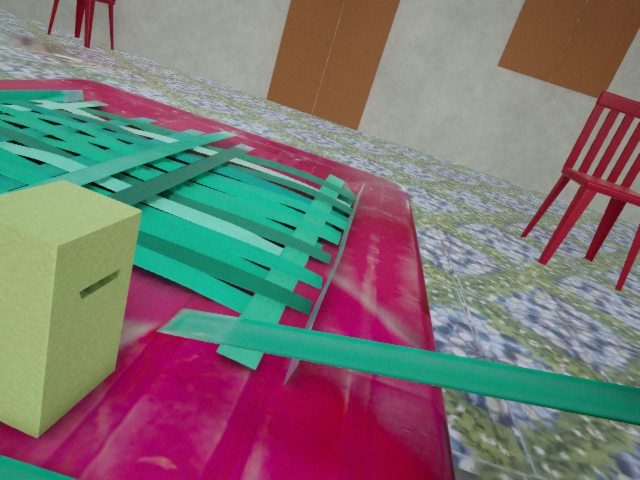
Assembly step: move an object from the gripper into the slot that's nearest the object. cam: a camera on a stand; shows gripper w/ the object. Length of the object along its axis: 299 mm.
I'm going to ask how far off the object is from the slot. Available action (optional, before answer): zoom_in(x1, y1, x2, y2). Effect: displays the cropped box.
zoom_in(50, 180, 350, 480)
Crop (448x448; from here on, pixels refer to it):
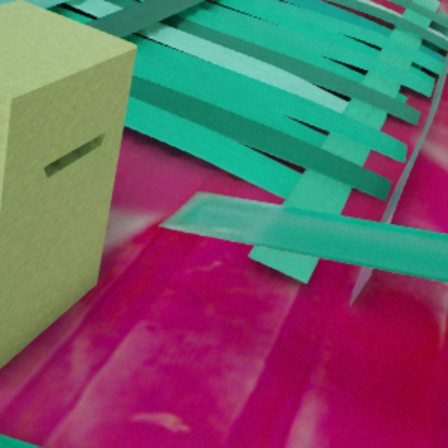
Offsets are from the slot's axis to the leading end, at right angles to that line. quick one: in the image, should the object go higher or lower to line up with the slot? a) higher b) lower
a
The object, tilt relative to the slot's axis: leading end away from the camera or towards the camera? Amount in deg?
away, 10.1 degrees
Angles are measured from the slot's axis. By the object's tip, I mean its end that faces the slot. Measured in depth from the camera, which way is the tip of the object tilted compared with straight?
Away from the camera
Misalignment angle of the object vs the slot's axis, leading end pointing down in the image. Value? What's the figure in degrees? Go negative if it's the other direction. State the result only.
10.6
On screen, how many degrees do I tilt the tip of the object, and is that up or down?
10.6°, up
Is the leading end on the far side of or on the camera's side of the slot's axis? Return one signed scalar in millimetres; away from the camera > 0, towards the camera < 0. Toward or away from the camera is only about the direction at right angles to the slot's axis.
12.0
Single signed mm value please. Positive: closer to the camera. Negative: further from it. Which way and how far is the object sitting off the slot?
-12.0
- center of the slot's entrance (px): x=76, y=154
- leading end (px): x=177, y=208
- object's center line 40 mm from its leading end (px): x=367, y=244
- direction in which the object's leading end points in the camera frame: [-0.97, -0.13, 0.22]
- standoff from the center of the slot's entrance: 18.1 mm
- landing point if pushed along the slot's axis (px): x=98, y=175
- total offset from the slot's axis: 12.2 mm
